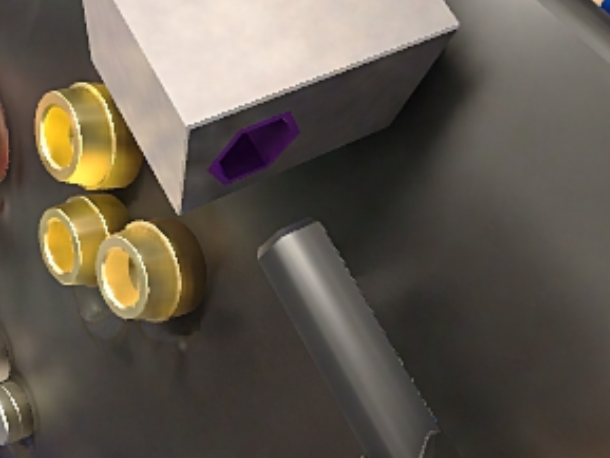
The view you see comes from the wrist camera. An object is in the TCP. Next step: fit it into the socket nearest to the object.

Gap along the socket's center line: 19.8 mm
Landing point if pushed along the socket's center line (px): (242, 159)
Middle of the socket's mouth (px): (254, 150)
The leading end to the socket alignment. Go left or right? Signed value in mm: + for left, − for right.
-3.2
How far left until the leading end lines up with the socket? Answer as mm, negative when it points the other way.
-3.2
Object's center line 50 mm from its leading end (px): (407, 447)
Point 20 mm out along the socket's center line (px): (300, 228)
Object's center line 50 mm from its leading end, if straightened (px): (409, 445)
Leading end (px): (287, 235)
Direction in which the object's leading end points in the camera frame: [-0.47, -0.87, 0.14]
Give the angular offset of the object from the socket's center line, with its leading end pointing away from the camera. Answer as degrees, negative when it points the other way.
0.8
